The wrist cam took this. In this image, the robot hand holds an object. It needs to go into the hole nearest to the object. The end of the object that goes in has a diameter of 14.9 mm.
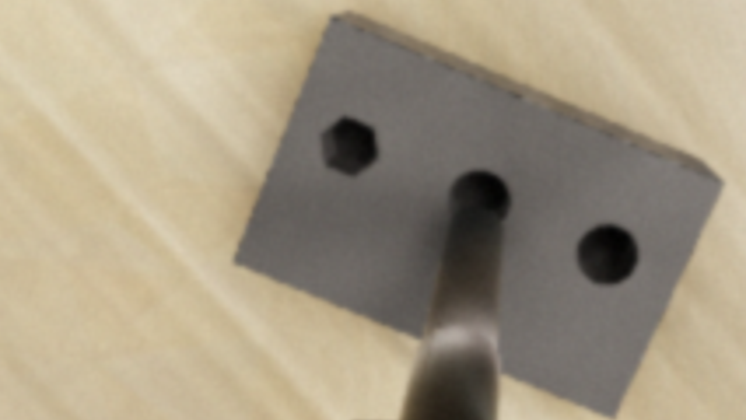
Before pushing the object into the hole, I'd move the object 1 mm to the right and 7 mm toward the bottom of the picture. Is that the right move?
Not yet. That move goes the wrong way. Tilt the object's rear end 5.6° toward the top of the picture, pivoting on its leading end. Shift the object 1 mm to the right and 7 mm toward the top of the picture. Then guide it straight in.
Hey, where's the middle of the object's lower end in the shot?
[475, 231]
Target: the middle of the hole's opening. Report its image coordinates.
[479, 201]
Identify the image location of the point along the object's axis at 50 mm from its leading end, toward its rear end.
[465, 305]
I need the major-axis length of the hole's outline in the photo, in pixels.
63 px
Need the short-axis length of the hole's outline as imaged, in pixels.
61 px
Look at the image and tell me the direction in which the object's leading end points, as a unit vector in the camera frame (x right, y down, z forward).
[0.04, -0.25, 0.97]
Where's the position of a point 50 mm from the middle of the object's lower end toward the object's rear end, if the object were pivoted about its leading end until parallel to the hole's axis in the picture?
[470, 284]
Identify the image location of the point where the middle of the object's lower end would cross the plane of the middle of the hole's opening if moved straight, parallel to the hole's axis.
[475, 227]
